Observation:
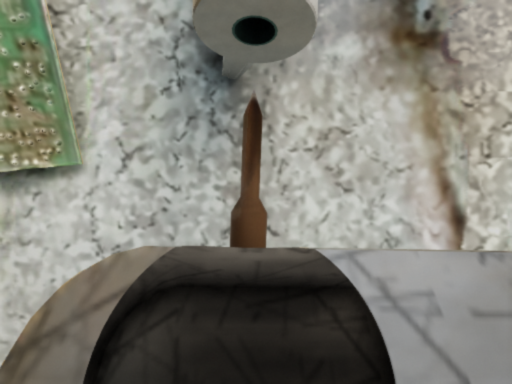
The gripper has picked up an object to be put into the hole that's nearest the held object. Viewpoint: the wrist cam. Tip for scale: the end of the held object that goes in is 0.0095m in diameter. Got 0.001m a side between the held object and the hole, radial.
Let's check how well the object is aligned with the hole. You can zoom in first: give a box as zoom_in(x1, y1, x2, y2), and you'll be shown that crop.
zoom_in(160, 0, 420, 260)
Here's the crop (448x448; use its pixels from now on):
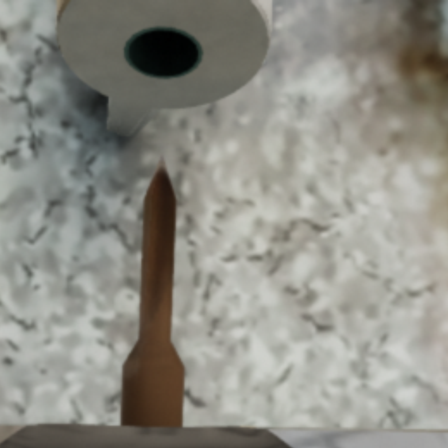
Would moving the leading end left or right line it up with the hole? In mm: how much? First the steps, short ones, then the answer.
Leading end at [162, 152], hole at [163, 55]
Gap along the axis ≈ 18.5 mm
Pushed straight in, it lands at [165, 28]
Its miss has a component of 1.5 px right
Scale that way ≈ 6.39 px/mm
Offset = 1.5 / 6.39 = 0.2 mm
=> Left, 0.2 mm
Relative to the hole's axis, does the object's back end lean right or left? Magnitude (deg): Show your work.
Leading end at [162, 152]
30 mm back along its center line: [154, 352]
If it were straight, that would be at [156, 353]
The difference has a component of 2.3 px left
At about 6.63 px/mm, that's 2.3 / 6.63 = 0.3 mm
Its back end leans asin(0.3 / 30) = 1° that way, so its leading end points right
=> Left, 1 degree
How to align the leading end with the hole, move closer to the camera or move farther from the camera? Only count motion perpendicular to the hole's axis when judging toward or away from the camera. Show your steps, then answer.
Leading end at [162, 152], hole at [163, 55]
Gap along the axis ≈ 18.5 mm
Pushed straight in, it lands at [165, 28]
Its miss has a component of 26.2 px closer to the camera
Scale that way ≈ 4.38 px/mm
Offset = 26.2 / 4.38 = 6.0 mm
=> Farther
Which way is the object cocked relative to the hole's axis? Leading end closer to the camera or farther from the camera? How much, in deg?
Closer, 2 degrees
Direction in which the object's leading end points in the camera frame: [0.04, -1.00, -0.03]
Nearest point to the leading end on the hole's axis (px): [160, 168]
